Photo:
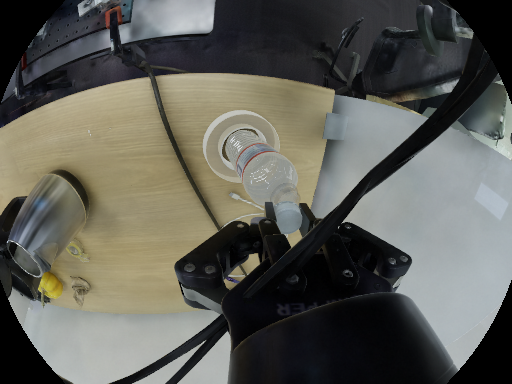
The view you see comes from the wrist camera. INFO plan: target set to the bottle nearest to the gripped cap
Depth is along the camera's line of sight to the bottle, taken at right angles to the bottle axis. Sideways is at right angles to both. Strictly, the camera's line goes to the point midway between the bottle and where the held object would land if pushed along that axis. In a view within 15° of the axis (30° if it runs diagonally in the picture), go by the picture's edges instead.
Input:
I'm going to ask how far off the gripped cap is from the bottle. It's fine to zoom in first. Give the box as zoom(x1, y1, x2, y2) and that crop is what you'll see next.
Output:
zoom(230, 150, 330, 250)
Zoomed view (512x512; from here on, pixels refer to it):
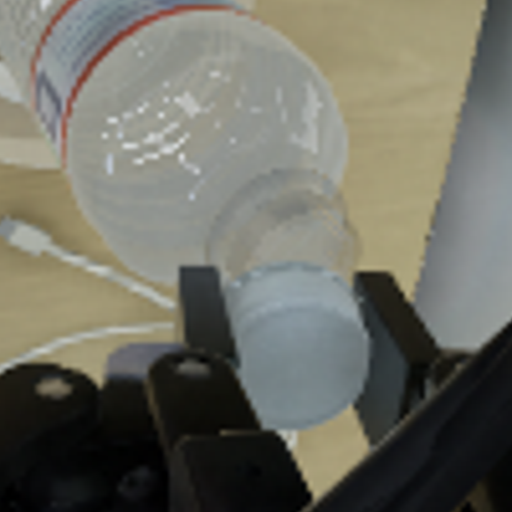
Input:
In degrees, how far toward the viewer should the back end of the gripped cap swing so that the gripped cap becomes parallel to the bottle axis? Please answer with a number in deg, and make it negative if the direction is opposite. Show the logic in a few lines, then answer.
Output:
Leading end at [284, 333]
10 mm back along its center line: [293, 364]
If it were straight, that would be at [309, 368]
The difference has a component of 10.8 px toward the viewer
At about 3.91 px/mm, that's 10.8 / 3.91 = 2.8 mm
Its back end leans asin(2.8 / 10) = 16° that way, so its leading end points away from the viewer
Answer: -16
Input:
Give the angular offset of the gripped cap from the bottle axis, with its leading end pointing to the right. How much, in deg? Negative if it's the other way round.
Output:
10
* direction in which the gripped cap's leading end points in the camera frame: [-0.01, -0.41, 0.91]
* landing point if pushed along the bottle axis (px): [253, 289]
